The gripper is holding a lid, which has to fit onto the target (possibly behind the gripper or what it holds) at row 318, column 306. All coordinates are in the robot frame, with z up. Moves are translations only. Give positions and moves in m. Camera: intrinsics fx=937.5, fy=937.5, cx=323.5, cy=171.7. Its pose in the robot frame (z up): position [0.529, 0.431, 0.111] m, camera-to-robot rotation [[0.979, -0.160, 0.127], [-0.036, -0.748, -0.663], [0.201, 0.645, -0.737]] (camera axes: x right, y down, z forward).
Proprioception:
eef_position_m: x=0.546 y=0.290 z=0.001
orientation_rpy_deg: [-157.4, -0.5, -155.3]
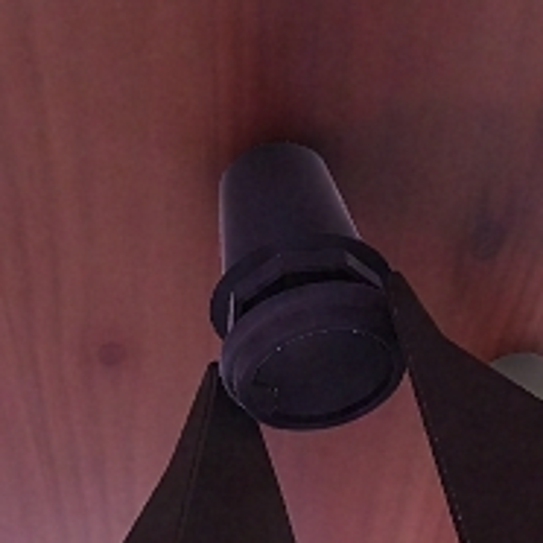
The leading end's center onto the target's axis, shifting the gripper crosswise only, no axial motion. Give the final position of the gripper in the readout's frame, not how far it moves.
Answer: x=0.545 y=0.292 z=0.001
